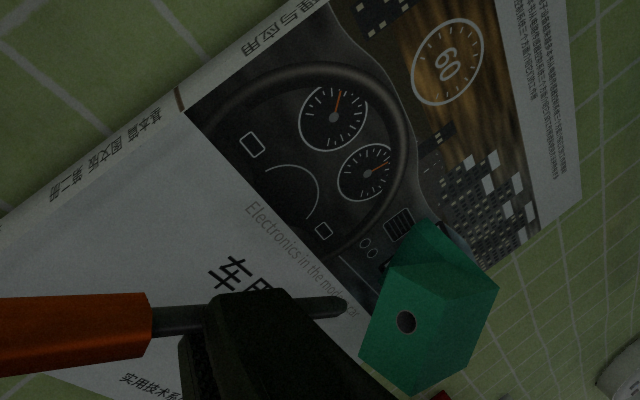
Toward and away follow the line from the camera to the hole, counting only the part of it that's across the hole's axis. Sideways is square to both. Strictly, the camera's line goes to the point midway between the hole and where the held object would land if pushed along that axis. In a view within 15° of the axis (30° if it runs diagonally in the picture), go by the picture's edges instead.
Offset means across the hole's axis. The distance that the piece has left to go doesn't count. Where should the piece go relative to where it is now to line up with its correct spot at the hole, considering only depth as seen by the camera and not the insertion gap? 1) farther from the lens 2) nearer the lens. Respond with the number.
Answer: 2

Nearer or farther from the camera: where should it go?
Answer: nearer

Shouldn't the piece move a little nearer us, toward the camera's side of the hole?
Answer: Yes

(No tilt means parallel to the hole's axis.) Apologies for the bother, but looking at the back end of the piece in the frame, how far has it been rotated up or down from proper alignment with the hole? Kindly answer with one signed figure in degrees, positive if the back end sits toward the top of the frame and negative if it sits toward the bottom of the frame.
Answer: +4°

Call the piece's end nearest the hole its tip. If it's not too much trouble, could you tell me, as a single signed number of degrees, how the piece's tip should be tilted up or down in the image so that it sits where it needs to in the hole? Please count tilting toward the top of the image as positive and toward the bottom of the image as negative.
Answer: +4°

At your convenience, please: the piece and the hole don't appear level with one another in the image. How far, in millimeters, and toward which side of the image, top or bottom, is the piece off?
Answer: Toward the top, 9.3 mm

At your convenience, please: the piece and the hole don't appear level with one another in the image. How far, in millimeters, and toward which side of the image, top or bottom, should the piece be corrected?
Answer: Toward the bottom, 9.3 mm

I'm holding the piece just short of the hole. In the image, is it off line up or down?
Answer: up

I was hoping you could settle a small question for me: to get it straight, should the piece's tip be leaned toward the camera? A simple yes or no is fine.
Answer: No

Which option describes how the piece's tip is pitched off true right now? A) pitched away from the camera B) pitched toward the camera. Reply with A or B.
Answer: B
